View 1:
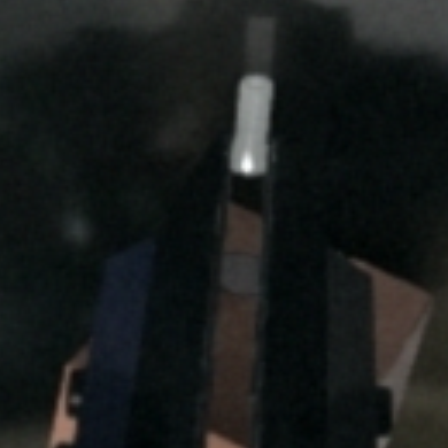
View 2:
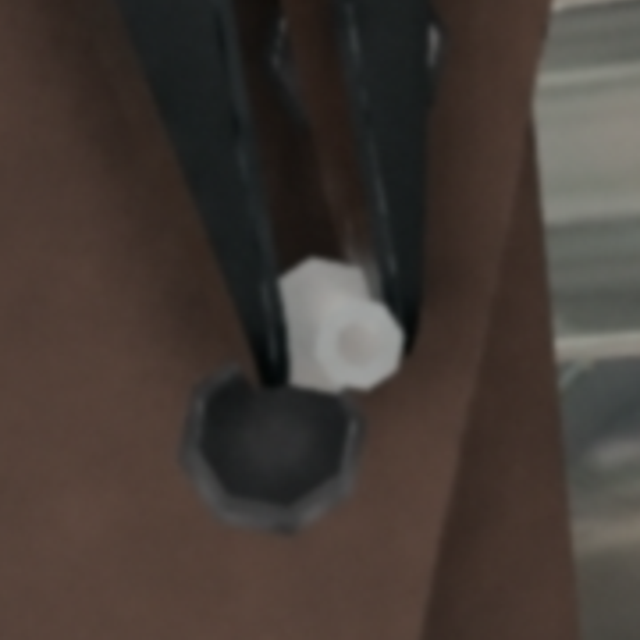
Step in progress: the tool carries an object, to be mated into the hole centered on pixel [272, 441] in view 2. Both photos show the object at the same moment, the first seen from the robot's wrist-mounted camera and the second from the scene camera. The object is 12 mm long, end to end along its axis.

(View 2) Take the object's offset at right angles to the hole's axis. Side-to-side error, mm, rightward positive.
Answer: 2.2 mm

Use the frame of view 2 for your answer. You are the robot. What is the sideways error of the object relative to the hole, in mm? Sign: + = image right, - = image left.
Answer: +2.2 mm

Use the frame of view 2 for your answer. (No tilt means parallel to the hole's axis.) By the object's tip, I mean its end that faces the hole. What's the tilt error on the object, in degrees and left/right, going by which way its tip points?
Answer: 7° left

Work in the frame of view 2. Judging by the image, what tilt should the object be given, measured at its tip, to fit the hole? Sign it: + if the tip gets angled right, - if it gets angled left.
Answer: 7°

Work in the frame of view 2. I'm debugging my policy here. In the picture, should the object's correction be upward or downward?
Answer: Downward

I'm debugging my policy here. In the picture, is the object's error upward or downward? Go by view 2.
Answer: Upward
